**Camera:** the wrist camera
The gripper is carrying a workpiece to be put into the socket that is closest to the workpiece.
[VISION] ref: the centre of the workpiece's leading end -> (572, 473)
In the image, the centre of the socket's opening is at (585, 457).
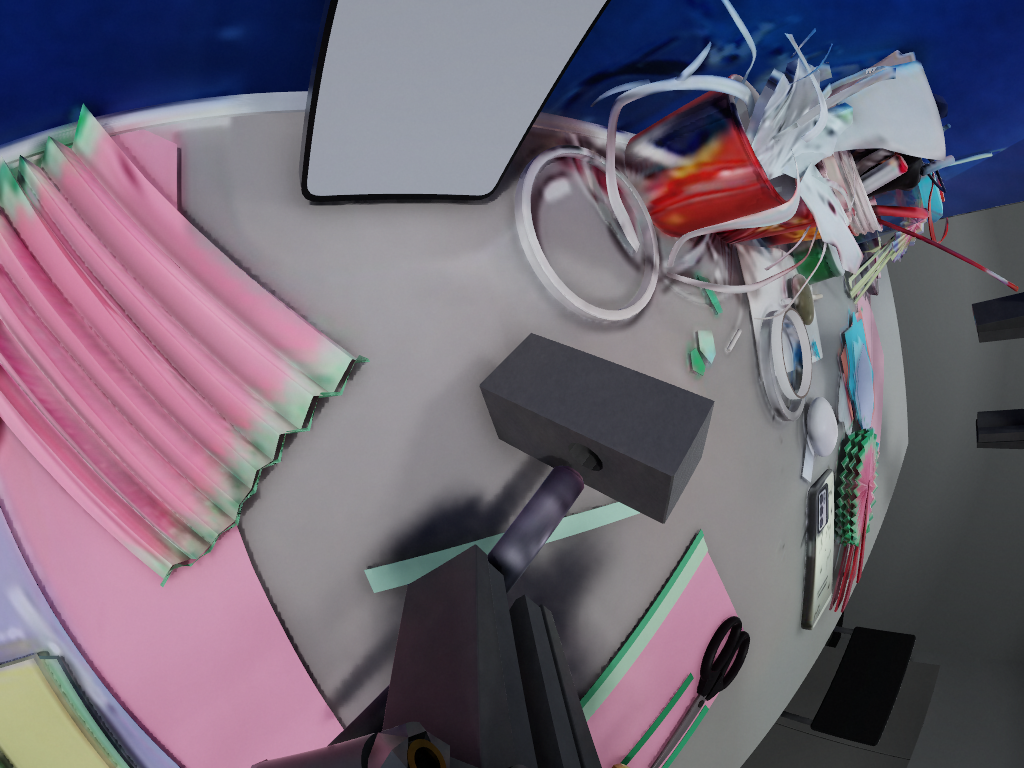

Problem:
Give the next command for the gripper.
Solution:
It's lined up and straight, so push it straight in.
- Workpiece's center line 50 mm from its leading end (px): (468, 607)
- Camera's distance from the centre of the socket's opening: 13.8 cm
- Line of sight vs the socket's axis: 64°
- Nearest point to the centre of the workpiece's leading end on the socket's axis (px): (572, 473)
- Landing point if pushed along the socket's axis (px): (584, 457)
